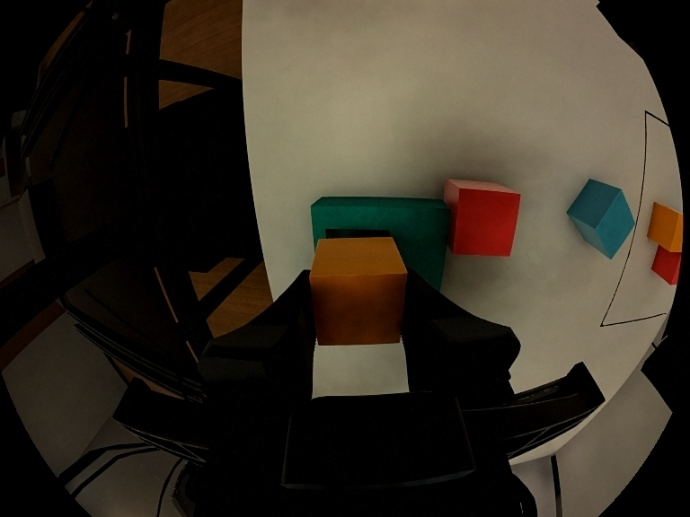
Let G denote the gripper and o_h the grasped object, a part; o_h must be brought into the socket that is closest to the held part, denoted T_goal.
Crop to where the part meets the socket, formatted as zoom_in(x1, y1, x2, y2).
zoom_in(290, 160, 470, 340)
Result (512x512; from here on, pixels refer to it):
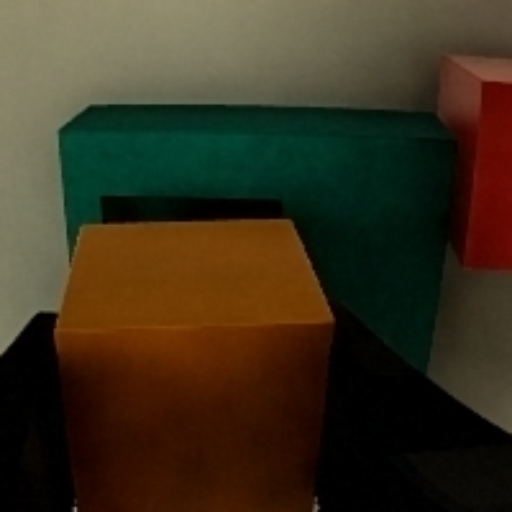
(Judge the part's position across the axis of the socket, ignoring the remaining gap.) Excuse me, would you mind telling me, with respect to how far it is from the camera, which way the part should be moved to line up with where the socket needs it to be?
Farther from the camera
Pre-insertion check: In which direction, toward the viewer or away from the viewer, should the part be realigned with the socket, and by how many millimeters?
Away from the viewer, 4.5 mm
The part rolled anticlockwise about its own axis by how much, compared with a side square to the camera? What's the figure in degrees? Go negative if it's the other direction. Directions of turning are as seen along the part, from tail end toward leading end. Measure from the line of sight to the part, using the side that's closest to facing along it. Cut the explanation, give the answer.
-2
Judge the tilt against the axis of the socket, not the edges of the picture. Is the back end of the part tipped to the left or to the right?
right
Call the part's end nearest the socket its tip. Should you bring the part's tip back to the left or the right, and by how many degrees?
The right, 9°
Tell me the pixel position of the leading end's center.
(188,312)
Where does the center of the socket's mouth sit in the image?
(191,280)
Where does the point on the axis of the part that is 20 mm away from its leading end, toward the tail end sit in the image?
(192,367)
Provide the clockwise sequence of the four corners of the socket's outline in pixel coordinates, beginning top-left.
(100,195), (283,200), (276,358), (111,349)
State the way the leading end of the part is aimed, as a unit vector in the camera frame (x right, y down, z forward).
[0.01, -0.45, 0.90]
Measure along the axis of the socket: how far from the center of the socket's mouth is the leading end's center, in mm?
23.1 mm
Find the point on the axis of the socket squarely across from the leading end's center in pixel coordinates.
(177,328)
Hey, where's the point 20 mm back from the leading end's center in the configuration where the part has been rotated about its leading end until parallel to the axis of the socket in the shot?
(173,365)
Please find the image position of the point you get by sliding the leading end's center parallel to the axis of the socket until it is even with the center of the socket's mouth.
(202,265)
